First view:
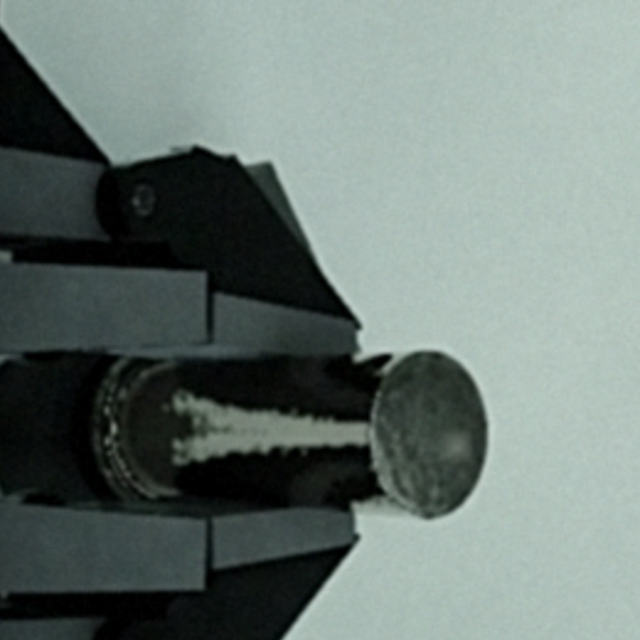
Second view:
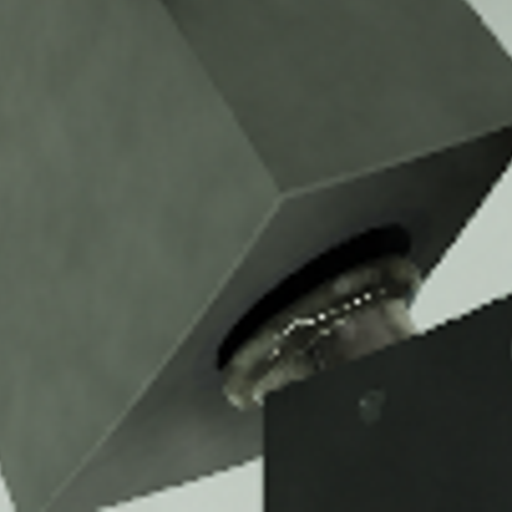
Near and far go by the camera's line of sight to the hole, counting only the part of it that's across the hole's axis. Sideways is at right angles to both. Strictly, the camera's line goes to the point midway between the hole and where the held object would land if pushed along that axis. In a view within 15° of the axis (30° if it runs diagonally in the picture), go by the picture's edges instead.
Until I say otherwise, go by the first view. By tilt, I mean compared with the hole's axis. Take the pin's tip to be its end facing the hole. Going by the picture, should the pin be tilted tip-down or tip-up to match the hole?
tip-up

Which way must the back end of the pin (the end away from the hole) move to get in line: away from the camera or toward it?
Toward it

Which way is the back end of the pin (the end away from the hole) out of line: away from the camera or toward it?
Away from the camera

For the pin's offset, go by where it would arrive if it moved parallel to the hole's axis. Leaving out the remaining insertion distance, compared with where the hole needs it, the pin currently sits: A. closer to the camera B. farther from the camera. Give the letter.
B

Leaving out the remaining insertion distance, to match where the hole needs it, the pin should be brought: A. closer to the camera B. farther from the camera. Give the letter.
A
